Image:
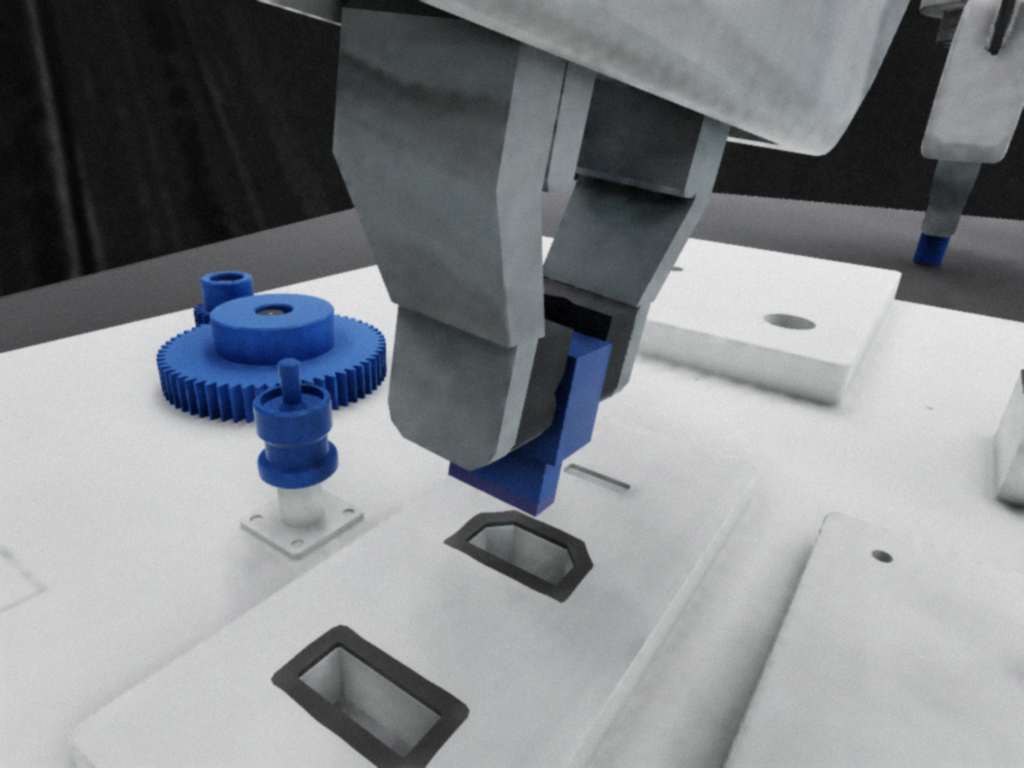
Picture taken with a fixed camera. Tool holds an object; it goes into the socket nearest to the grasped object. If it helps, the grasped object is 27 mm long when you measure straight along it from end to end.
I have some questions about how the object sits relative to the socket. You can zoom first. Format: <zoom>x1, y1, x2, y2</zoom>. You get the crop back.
<zoom>390, 390, 630, 630</zoom>
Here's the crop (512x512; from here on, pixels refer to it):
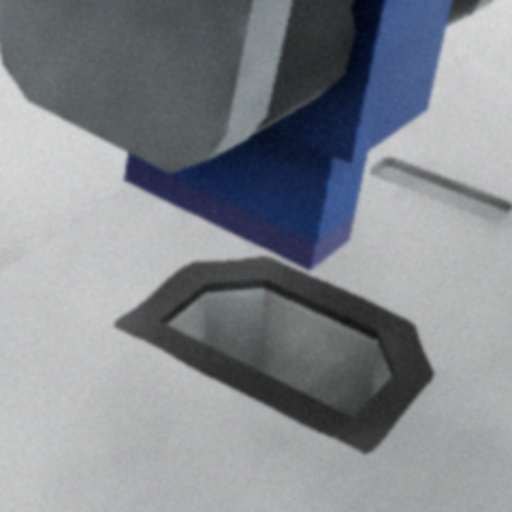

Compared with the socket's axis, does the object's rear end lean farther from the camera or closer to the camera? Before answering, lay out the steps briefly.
If it were straight, the object would be seen about 56° from end-on
It's seen about 60° from end-on
Its rear end leans 60 - 56 = 4° farther from the camera, so its bottom points closer to the camera
Answer: Farther

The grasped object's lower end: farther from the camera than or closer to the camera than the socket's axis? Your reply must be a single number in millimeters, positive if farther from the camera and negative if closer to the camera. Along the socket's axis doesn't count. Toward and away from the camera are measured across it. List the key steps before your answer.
Bottom at [242, 205], socket at [287, 335]
Gap along the axis ≈ 13.0 mm
Pushed straight in, it lands at [235, 342]
Its miss has a component of 10.6 px closer to the camera
Scale that way ≈ 8.07 px/mm
Offset = 10.6 / 8.07 = 1.3 mm
Answer: -1.3

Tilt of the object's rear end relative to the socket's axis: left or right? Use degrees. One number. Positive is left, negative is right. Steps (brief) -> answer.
Bottom at [242, 205]
10 mm back along its center line: [263, 87]
If it were straight, that would be at [247, 89]
The difference has a component of 15.3 px right
At about 13.67 px/mm, that's 15.3 / 13.67 = 1.1 mm
Its rear end leans asin(1.1 / 10) = 6° that way, so its bottom points left
Answer: -6

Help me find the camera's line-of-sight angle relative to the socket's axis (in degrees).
51°

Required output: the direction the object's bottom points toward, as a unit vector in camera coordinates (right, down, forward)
[-0.16, 0.92, 0.35]
